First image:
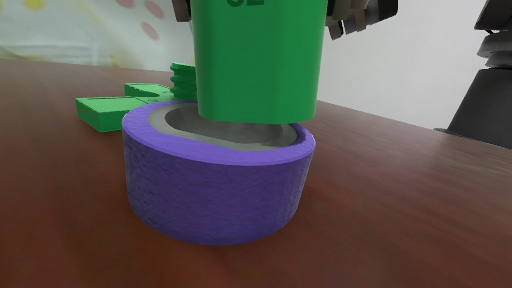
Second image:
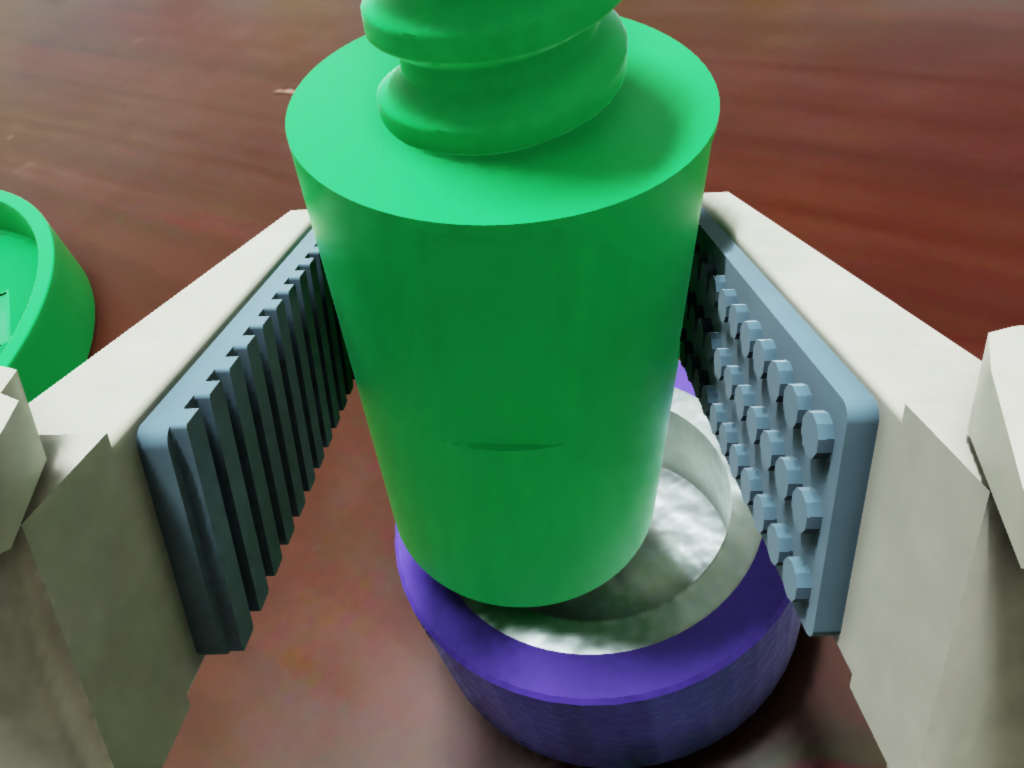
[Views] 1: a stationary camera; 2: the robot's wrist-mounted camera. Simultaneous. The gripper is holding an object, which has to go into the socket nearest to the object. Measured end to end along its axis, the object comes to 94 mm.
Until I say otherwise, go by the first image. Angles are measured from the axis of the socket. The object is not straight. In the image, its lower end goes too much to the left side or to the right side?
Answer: right
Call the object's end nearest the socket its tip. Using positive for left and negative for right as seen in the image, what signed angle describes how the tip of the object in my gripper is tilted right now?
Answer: -8°
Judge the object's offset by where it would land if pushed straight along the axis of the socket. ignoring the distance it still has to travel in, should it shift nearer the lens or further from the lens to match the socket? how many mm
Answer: further from the lens, 1 mm
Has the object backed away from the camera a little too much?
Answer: No
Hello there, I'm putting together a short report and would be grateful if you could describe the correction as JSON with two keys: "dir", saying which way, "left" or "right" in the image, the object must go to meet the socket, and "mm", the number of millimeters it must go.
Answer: {"dir": "left", "mm": 11}
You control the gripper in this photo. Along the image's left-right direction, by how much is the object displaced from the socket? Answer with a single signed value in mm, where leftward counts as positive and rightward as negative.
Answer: -11 mm
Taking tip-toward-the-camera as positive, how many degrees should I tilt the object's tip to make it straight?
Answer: -3 degrees
